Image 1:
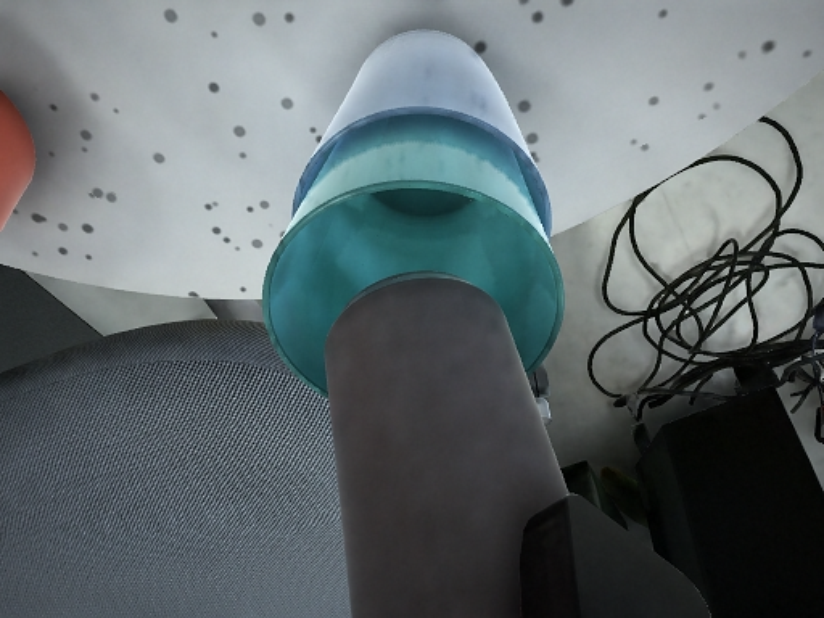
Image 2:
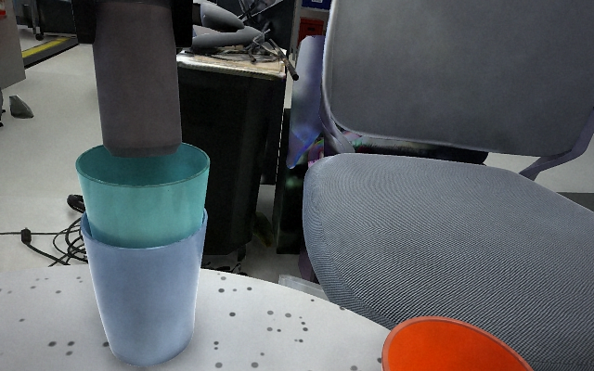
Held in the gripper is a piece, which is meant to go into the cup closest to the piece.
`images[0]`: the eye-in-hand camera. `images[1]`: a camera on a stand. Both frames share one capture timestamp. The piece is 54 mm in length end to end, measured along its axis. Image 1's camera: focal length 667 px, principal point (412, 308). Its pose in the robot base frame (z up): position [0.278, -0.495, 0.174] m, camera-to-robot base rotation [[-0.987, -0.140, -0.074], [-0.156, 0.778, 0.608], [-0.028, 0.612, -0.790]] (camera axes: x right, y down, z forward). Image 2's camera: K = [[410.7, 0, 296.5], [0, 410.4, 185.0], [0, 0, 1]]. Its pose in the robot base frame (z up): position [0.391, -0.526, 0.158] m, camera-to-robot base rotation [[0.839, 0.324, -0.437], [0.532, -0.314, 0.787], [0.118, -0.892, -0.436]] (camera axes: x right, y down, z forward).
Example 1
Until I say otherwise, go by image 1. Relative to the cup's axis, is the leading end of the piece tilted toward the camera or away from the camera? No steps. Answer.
Toward
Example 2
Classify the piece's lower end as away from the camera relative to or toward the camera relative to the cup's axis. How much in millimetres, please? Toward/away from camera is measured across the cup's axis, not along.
Toward, 0.6 mm
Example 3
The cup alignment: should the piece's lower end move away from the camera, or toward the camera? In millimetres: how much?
Away, 0.6 mm
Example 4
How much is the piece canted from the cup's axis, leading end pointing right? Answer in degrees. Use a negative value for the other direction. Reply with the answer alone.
-11.6
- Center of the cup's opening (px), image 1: (413, 316)
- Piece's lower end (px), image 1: (412, 326)
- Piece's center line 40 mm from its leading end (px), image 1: (471, 585)
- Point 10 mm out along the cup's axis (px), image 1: (411, 358)
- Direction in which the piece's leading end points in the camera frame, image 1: [-0.17, -0.72, 0.67]
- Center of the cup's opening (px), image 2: (146, 160)
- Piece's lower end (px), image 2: (144, 152)
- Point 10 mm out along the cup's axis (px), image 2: (144, 135)
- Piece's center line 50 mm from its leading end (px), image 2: (132, 11)
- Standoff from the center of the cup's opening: 3.2 mm
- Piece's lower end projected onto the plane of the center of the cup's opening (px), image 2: (145, 160)
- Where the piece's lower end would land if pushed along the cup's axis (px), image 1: (413, 313)
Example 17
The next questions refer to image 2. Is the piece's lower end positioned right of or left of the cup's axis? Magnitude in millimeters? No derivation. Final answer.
Left, 0.4 mm
